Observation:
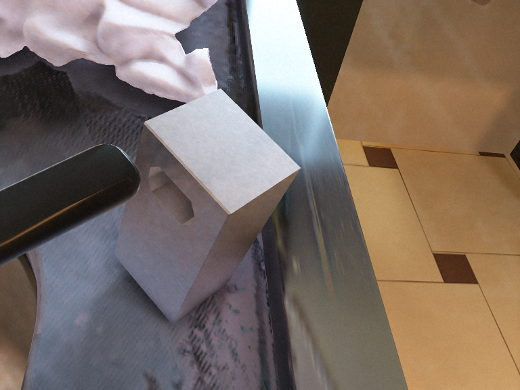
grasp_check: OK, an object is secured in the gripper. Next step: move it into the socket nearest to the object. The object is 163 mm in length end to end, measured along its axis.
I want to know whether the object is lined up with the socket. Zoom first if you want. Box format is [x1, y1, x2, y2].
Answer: [0, 20, 260, 280]
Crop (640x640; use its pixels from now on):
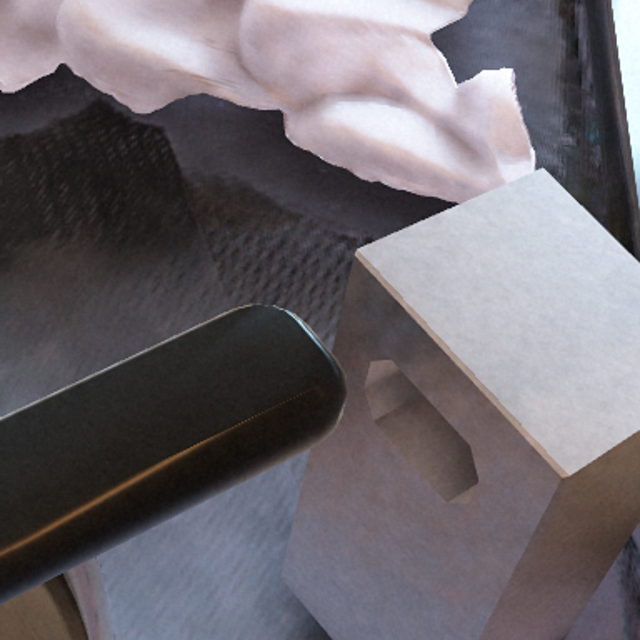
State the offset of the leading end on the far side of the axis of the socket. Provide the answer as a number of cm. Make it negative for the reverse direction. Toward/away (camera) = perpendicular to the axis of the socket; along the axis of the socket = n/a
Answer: 0.43
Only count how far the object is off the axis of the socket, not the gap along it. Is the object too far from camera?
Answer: Yes
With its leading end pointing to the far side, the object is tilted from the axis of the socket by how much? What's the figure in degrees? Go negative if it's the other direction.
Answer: -1.5
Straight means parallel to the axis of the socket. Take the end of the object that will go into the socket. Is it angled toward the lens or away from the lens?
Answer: Toward the lens
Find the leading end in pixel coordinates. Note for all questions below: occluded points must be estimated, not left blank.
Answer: (320, 353)
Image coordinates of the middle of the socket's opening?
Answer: (419, 432)
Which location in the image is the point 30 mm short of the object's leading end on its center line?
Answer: (73, 472)
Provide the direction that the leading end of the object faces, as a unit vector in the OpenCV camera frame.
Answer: [0.68, -0.44, 0.59]
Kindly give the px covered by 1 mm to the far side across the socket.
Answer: 4.3
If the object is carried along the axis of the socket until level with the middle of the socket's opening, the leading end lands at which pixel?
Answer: (347, 339)
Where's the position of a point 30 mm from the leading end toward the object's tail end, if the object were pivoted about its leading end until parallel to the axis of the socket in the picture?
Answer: (76, 472)
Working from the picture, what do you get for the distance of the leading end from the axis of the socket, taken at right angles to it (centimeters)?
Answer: 1.40 cm
